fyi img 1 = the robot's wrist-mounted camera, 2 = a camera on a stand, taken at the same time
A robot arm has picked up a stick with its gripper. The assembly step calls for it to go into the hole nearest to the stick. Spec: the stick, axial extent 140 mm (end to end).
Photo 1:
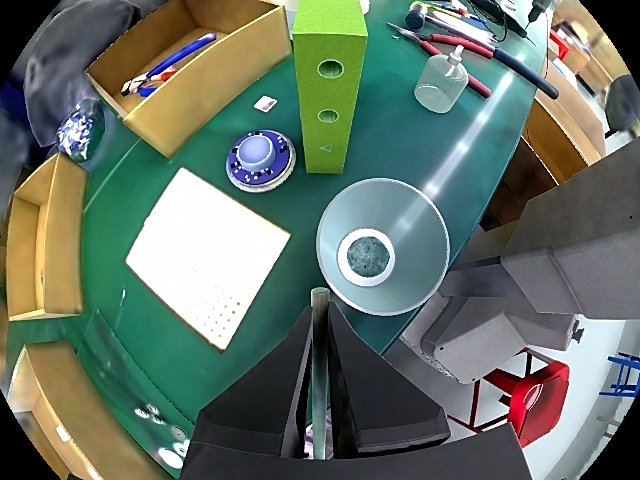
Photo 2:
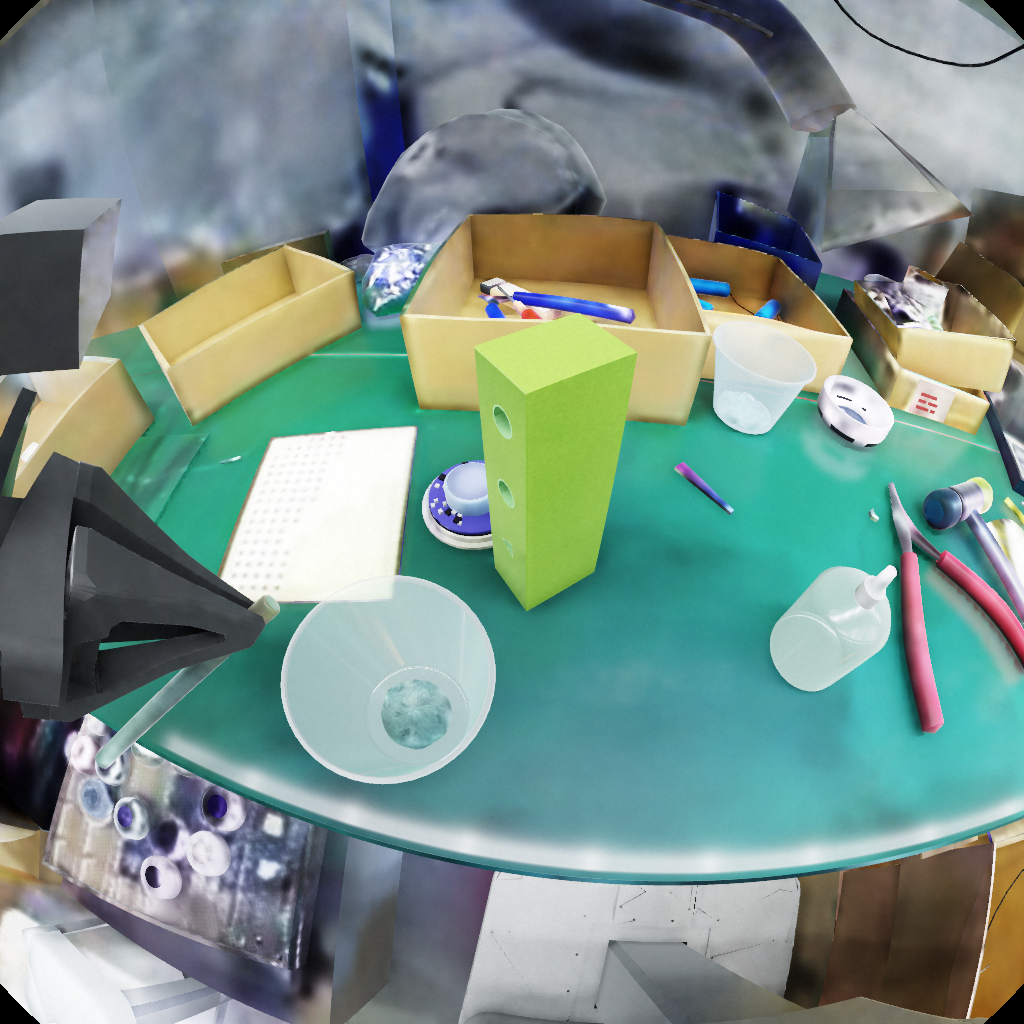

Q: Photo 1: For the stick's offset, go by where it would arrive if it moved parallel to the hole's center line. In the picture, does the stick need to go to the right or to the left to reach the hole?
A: It needs to go to the right.
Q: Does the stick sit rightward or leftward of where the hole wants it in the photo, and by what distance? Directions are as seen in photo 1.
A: Leftward, 2.3 mm
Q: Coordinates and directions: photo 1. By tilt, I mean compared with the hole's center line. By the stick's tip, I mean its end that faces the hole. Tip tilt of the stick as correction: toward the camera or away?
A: As correction, the tip should be tilted 19° away from the camera.
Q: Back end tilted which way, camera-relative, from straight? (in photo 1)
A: Away from the camera.
